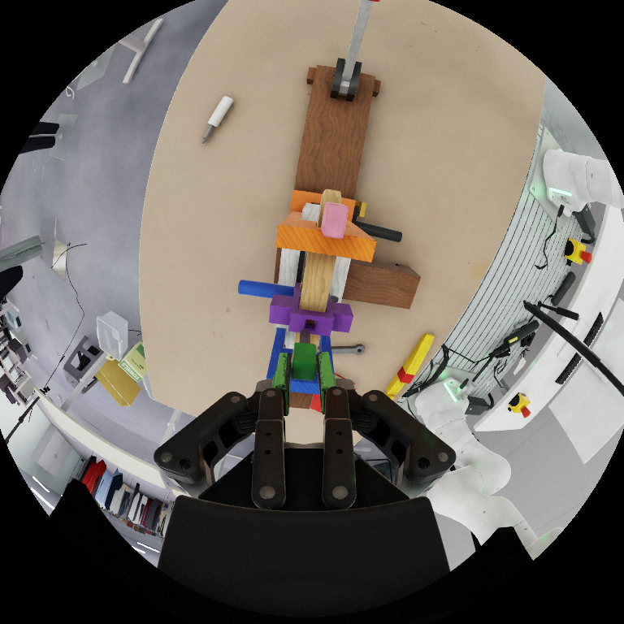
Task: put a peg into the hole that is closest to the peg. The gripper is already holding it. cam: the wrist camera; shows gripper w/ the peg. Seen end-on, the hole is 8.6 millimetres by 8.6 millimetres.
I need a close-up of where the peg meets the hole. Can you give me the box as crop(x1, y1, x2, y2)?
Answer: crop(280, 270, 380, 370)
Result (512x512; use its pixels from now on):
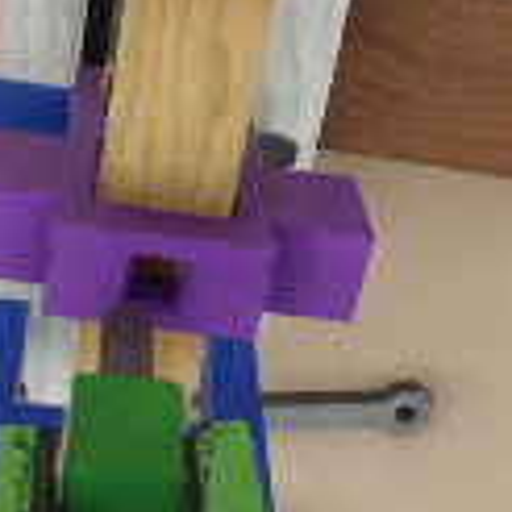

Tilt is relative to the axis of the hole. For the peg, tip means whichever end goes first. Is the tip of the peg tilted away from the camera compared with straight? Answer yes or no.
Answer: yes

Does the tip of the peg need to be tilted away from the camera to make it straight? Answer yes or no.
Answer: no

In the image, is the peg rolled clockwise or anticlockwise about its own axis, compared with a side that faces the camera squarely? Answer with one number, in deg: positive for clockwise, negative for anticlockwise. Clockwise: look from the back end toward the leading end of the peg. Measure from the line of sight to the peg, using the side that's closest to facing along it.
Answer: 5

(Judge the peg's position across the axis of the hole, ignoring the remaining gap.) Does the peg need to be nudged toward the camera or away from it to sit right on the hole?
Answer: Toward it
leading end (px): (125, 321)
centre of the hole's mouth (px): (156, 283)
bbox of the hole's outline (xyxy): [124, 255, 190, 311]
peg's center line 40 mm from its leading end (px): (122, 468)
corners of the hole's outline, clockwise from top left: (132, 255), (190, 263), (180, 311), (124, 304)
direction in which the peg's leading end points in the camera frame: [-0.02, -0.42, 0.91]
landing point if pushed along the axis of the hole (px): (125, 317)
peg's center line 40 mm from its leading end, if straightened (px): (118, 486)
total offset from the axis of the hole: 8.3 mm
